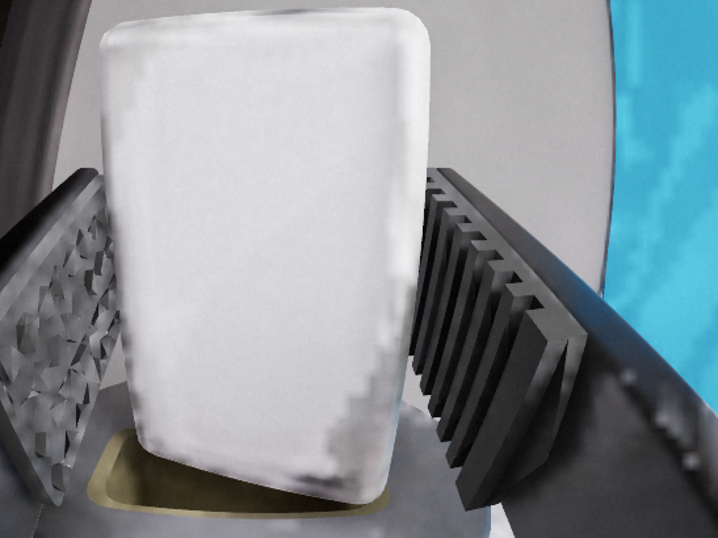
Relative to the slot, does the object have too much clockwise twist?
Yes.

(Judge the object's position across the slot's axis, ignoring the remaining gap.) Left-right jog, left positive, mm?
5 mm

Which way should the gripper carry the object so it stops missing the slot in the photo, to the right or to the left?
It should carry it to the left.

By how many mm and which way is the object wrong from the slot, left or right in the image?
5 mm right

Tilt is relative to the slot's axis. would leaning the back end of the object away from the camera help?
yes

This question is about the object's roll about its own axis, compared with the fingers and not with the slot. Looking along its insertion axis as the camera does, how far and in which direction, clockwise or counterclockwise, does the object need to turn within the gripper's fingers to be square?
It needs to turn 19° counterclockwise in the fingers.

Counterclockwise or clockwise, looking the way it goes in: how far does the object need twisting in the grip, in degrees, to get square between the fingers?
counterclockwise, 19 degrees
